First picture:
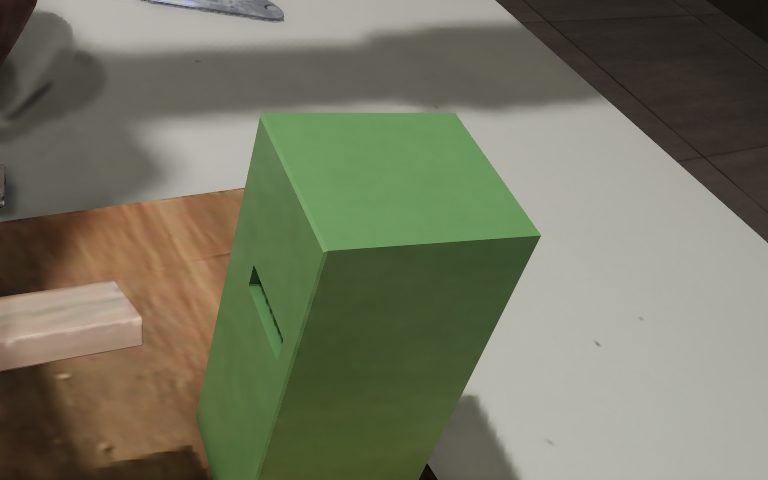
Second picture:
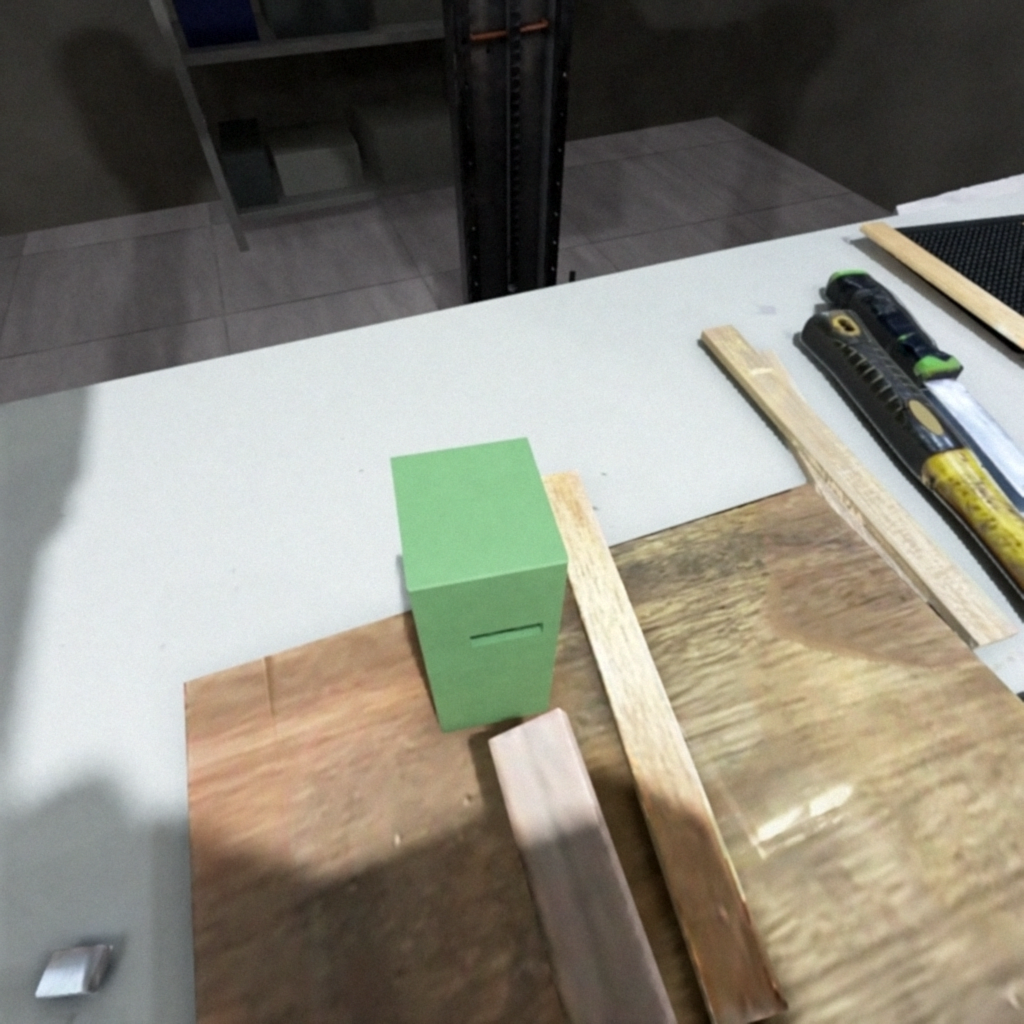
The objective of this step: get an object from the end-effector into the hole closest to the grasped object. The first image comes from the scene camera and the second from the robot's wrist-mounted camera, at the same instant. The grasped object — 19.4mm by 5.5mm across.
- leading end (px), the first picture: [129, 311]
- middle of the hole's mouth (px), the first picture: [265, 312]
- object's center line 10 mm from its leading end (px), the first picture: [71, 320]
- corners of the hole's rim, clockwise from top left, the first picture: [253, 264], [283, 340], [277, 362], [248, 286]
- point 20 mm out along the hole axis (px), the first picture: [162, 322]
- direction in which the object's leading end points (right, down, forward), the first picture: [0.87, -0.13, 0.48]
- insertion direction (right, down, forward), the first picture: [0.89, -0.06, 0.44]
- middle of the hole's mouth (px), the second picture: [507, 634]
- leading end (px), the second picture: [526, 725]
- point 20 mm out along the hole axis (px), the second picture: [523, 705]
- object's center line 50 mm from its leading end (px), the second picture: [605, 977]
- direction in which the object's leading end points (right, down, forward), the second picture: [-0.29, -0.76, 0.59]
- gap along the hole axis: 26.1 mm
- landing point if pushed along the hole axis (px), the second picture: [504, 630]
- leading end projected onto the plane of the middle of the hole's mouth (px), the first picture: [266, 298]
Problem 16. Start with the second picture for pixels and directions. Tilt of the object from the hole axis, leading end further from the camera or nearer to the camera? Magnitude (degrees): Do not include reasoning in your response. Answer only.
nearer, 2°
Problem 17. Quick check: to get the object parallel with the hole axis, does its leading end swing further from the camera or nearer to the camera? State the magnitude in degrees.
further, 2°
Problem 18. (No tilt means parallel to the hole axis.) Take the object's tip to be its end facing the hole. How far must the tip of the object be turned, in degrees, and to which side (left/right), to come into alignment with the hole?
4 degrees, right
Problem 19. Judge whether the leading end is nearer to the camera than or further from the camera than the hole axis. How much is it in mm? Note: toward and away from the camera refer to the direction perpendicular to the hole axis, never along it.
nearer, 3.0 mm
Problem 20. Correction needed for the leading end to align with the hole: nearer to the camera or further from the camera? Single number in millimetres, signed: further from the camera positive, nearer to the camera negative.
3.0
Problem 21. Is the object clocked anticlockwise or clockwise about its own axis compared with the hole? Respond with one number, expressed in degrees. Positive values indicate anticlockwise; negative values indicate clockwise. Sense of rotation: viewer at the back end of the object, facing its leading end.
25
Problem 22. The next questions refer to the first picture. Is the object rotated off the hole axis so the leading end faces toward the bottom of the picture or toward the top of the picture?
up
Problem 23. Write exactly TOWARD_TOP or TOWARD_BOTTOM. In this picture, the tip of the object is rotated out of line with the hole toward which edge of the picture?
TOWARD_TOP
